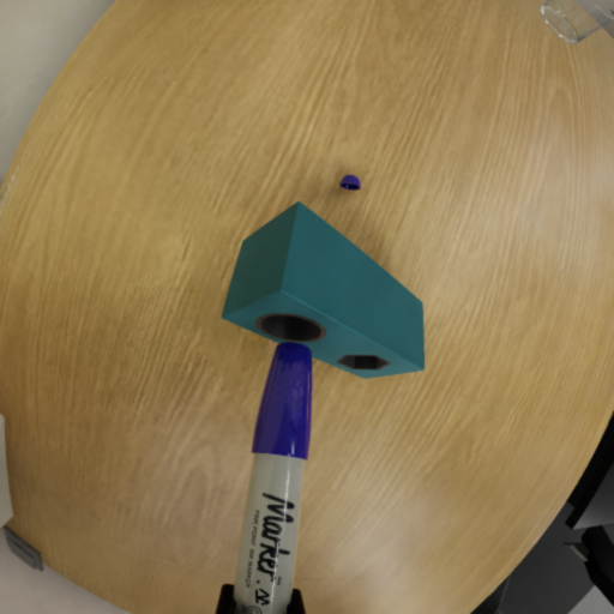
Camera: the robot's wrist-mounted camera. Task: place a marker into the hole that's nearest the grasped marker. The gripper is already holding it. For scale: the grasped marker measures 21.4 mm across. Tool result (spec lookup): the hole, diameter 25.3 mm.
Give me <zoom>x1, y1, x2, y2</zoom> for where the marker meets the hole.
<zoom>160, 260, 450, 550</zoom>
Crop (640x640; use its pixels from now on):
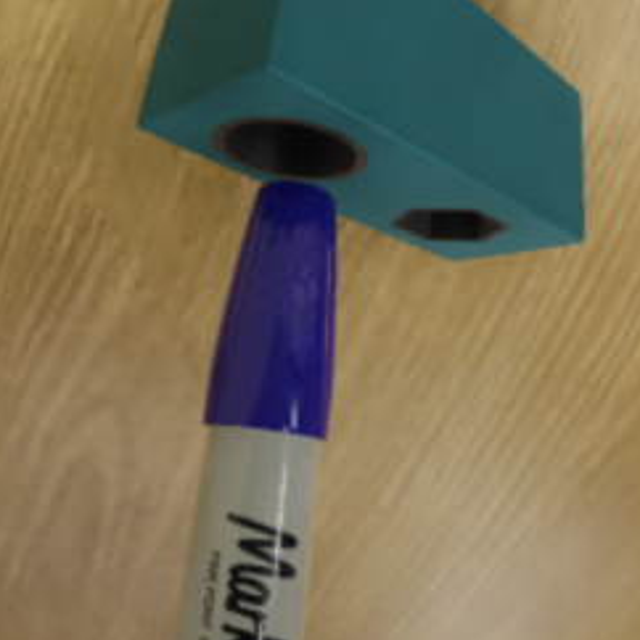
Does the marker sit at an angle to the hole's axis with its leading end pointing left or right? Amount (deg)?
Left, 0.9 deg
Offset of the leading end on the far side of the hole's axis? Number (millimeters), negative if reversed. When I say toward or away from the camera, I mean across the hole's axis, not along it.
5.7
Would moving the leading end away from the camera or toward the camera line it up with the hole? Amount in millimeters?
Toward, 5.7 mm
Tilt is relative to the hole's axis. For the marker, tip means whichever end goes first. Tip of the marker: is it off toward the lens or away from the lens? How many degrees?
Away from the lens, 6.6°
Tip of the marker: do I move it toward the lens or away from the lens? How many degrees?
Toward the lens, 6.6°
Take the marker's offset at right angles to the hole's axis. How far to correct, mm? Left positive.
2.5 mm
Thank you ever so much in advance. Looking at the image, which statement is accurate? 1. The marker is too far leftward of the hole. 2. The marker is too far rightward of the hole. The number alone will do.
2
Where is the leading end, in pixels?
[295, 198]
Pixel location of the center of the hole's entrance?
[289, 151]
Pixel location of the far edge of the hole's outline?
[286, 175]
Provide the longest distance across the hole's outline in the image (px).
136 px
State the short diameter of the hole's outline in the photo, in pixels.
51 px
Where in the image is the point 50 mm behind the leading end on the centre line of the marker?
[260, 466]
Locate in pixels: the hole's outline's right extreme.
[356, 162]
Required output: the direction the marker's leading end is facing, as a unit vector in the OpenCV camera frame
[0.10, -0.83, 0.55]
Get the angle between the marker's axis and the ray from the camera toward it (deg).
65.1 deg
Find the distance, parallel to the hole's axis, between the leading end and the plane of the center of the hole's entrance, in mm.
7.0 mm
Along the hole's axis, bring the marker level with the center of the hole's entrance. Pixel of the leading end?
[300, 164]
